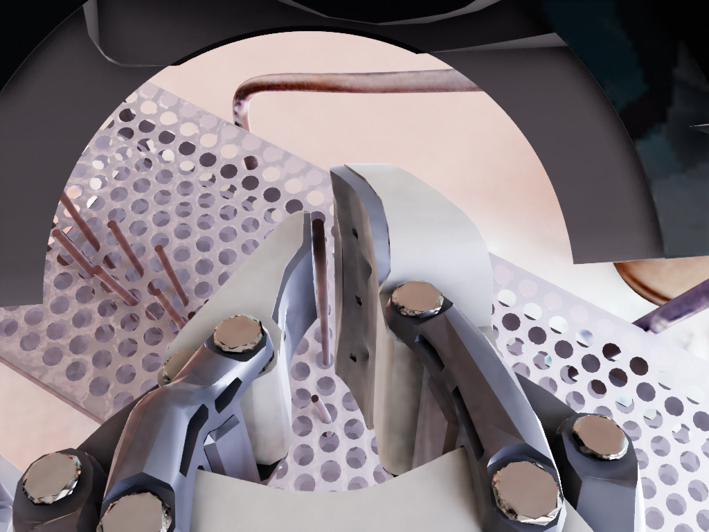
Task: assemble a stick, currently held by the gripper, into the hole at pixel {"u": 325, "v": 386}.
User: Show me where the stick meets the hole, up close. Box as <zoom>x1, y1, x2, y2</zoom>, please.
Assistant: <zoom>290, 310, 390, 410</zoom>
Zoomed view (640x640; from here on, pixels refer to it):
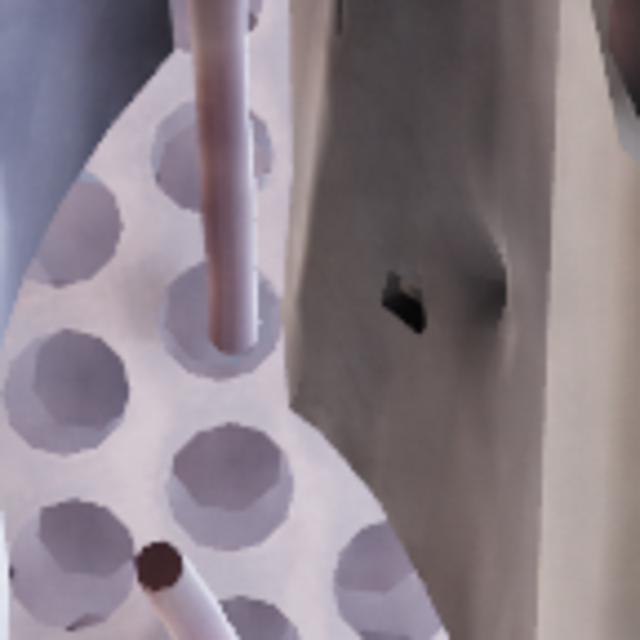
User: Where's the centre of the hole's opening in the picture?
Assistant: (230, 487)
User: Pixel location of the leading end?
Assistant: (233, 329)
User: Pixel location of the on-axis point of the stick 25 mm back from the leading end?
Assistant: (226, 217)
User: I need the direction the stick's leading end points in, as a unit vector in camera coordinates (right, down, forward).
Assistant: [-0.03, 0.40, 0.91]
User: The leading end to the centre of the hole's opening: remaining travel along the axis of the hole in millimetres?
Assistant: Unclear from nearly end-on: about 0 to 24 mm. A look from the side would help.
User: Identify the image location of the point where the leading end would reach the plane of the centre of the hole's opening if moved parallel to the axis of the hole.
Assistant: (234, 345)
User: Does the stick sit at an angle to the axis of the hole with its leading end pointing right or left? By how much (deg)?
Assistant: 0 degrees
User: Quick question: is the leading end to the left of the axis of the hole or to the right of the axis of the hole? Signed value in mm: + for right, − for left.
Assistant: 0.1
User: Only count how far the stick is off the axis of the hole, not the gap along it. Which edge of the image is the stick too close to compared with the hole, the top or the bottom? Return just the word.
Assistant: top
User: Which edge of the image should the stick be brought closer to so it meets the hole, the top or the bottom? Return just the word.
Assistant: bottom
